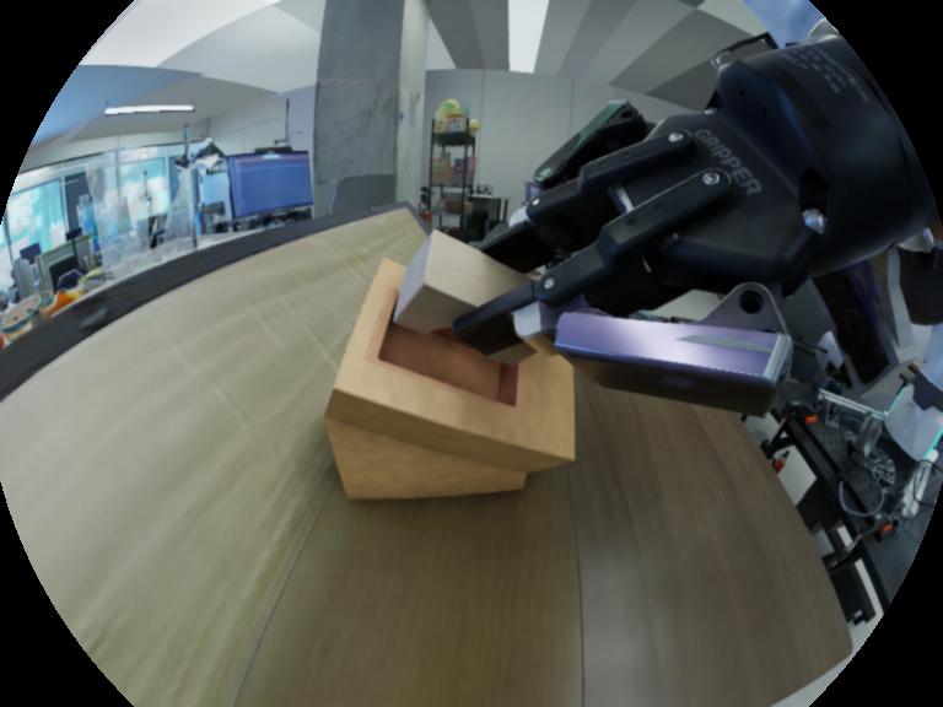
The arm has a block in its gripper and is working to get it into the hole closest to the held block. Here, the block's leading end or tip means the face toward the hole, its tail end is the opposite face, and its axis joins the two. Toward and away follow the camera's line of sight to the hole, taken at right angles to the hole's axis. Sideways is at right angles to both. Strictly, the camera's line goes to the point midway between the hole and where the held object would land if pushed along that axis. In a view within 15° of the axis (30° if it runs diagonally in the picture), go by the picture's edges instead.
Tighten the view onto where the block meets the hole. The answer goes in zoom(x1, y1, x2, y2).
zoom(280, 180, 560, 460)
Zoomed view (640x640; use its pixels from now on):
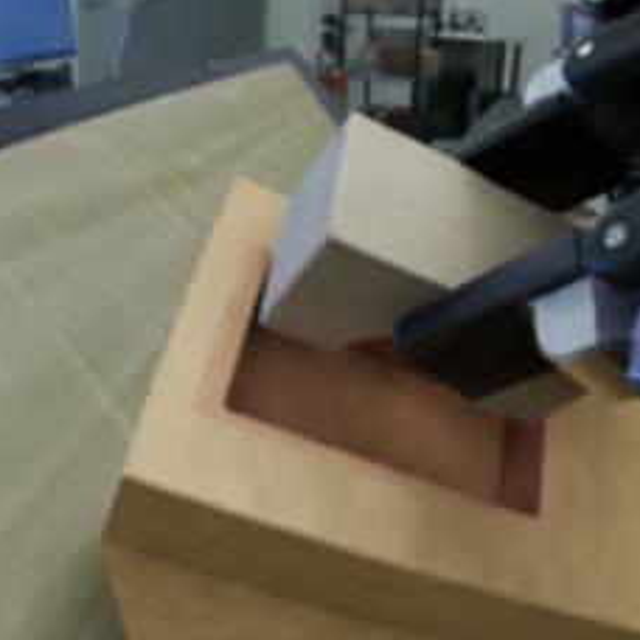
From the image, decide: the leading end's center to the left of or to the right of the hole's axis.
Left
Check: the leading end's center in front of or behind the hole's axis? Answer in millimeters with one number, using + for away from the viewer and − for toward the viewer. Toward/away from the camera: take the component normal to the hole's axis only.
10.4
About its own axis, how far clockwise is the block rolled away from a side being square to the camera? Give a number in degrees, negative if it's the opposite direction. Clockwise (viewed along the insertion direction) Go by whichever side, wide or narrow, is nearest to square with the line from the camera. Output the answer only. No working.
-34
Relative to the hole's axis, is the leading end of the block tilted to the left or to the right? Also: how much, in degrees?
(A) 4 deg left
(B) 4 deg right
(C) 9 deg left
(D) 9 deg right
A
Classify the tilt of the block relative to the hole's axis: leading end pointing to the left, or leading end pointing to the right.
Left
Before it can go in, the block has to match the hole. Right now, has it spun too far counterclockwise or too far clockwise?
counterclockwise
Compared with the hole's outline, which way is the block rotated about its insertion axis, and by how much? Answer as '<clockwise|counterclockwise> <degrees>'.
counterclockwise 5
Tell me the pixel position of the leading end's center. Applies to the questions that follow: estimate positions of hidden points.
(411, 318)
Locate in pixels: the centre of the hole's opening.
(404, 391)
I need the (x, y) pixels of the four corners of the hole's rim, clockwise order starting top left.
(269, 261), (547, 379), (539, 520), (221, 407)
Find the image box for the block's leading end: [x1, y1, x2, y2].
[256, 204, 533, 427]
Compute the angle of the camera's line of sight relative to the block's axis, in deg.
44 deg
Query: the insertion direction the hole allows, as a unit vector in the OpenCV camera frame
[-0.48, 0.43, 0.77]
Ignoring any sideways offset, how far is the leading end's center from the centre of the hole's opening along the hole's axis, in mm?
5.3 mm
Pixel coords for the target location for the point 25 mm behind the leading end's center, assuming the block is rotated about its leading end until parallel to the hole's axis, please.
(476, 246)
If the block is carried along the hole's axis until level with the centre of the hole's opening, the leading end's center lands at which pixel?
(400, 331)
